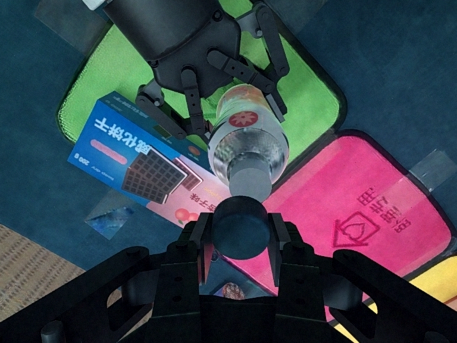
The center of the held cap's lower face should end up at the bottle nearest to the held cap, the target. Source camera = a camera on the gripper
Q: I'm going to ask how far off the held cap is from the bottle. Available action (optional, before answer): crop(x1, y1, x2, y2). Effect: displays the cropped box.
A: crop(170, 130, 280, 240)
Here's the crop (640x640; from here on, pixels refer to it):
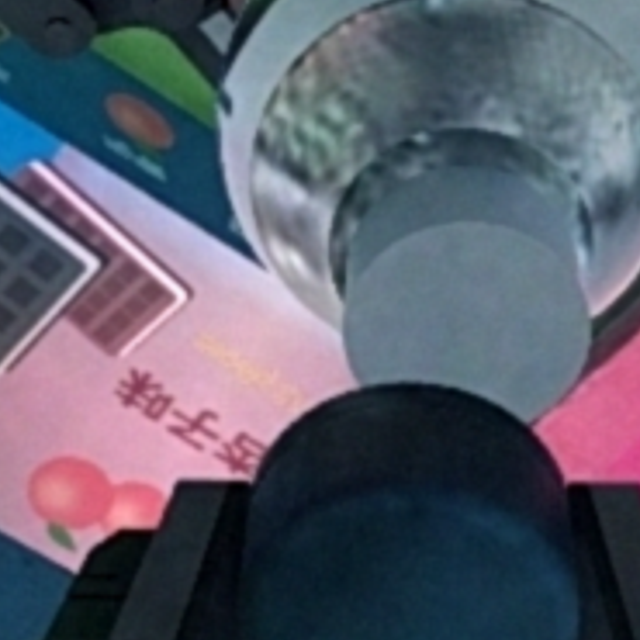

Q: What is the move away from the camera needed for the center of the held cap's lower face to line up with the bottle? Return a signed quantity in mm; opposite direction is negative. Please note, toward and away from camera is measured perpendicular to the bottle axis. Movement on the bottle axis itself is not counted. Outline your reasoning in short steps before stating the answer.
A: Leading end at (408, 517), bottle at (466, 334)
Gap along the axis ≈ 22.4 mm
Pushed straight on, it lands at (408, 399)
Its miss has a component of 63.1 px farther from the camera
Scale that way ≈ 7.93 px/mm
Offset = 63.1 / 7.93 = 8.0 mm
So: -8.0
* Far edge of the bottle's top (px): (469, 440)
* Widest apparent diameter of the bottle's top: 248 px
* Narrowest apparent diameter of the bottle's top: 217 px
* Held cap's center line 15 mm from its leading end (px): (407, 615)
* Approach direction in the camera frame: [0.04, -0.43, 0.90]
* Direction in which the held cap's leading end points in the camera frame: [0.05, -0.44, 0.90]
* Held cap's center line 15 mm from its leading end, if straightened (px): (409, 614)
